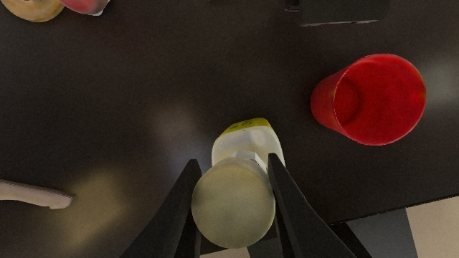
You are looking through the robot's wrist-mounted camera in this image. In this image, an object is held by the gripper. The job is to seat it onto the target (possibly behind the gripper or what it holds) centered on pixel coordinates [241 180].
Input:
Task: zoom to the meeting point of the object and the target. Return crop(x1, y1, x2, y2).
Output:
crop(140, 118, 280, 258)
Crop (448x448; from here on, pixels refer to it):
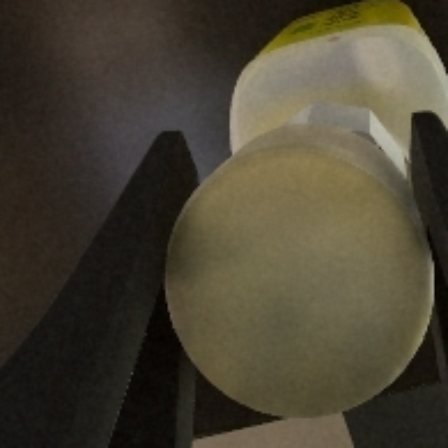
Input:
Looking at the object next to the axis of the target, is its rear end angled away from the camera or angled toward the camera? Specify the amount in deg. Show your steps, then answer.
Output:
If it were straight, the object would be seen about 25° from end-on
It's seen about 17° from end-on
Its rear end leans 25 - 17 = 8° toward the camera, so its leading end points away from the camera
Final answer: toward, 8 degrees
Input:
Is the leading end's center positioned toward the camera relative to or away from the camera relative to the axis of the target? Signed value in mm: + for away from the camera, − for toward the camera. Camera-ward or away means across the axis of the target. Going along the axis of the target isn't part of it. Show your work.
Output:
Leading end at [309, 234], target at [327, 200]
Gap along the axis ≈ 15.7 mm
Pushed straight on, it lands at [316, 196]
Its miss has a component of 1.8 px toward the camera
Scale that way ≈ 5.42 px/mm
Offset = 1.8 / 5.42 = 0.3 mm
Final answer: -0.3
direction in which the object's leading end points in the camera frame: [0.11, 0.01, 0.99]
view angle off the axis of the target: 22 degrees
